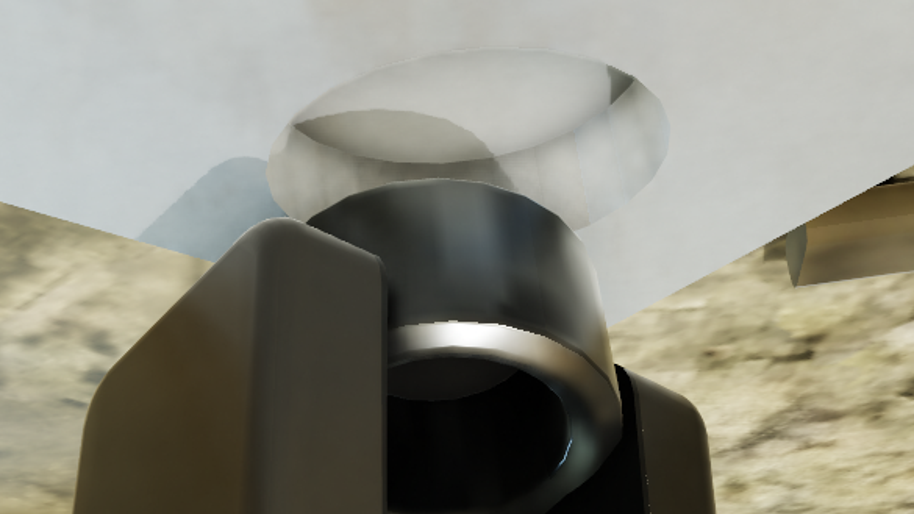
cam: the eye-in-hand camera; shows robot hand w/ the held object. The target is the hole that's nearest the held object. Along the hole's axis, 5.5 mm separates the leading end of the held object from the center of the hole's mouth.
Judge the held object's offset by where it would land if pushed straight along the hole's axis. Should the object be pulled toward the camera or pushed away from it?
pulled
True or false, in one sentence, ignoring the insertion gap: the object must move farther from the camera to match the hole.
False, it must not move farther from the camera.
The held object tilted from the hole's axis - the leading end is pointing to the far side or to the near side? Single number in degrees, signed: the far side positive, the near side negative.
18
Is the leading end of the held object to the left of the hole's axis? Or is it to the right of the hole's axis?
left
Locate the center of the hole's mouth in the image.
(471, 162)
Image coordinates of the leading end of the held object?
(431, 296)
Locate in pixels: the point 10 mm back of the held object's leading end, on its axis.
(445, 425)
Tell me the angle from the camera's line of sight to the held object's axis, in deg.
46
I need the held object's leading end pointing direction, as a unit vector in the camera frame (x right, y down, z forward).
[-0.10, -0.68, 0.73]
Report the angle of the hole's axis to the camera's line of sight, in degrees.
60
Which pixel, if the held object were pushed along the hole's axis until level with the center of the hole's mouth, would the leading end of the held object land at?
(421, 216)
